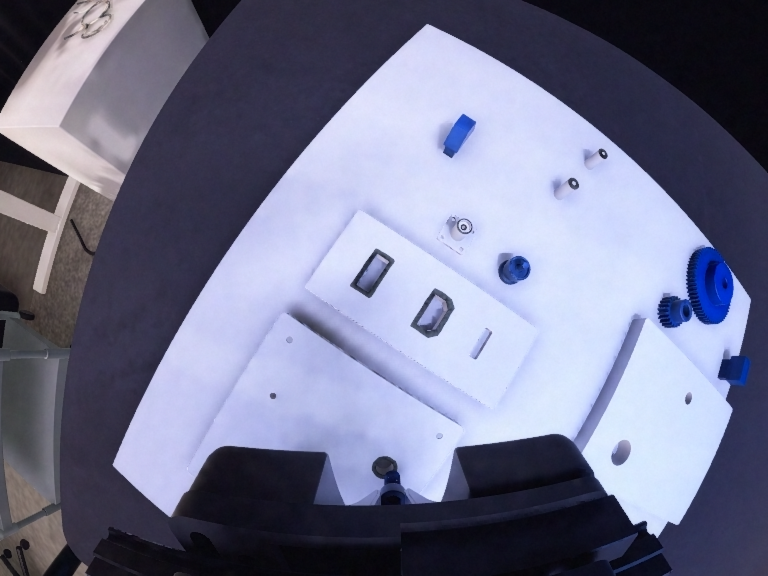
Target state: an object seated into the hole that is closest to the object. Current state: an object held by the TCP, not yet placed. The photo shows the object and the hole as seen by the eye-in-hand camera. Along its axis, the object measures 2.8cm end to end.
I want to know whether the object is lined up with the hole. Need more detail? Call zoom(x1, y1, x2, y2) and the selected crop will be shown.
zoom(340, 430, 440, 530)
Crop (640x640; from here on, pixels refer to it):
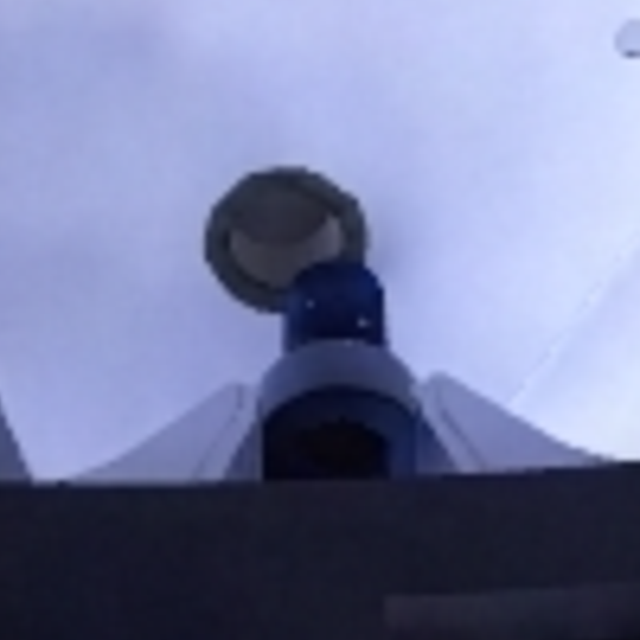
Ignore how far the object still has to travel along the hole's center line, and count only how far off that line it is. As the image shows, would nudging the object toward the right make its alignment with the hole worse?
Yes
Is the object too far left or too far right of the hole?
right
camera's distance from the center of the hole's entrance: 18.4 cm
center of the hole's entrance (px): (286, 242)
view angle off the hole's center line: 23 degrees
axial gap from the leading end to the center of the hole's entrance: 0.7 mm
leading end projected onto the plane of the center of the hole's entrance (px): (333, 295)
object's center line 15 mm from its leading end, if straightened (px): (349, 377)
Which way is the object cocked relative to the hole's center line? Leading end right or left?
right
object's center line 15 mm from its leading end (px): (337, 380)
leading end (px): (334, 299)
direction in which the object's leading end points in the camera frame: [0.01, 0.11, 0.99]
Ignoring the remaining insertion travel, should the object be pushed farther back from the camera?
No.
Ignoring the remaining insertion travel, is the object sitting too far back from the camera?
Yes.
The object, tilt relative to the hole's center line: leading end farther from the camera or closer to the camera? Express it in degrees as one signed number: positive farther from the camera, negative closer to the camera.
-1
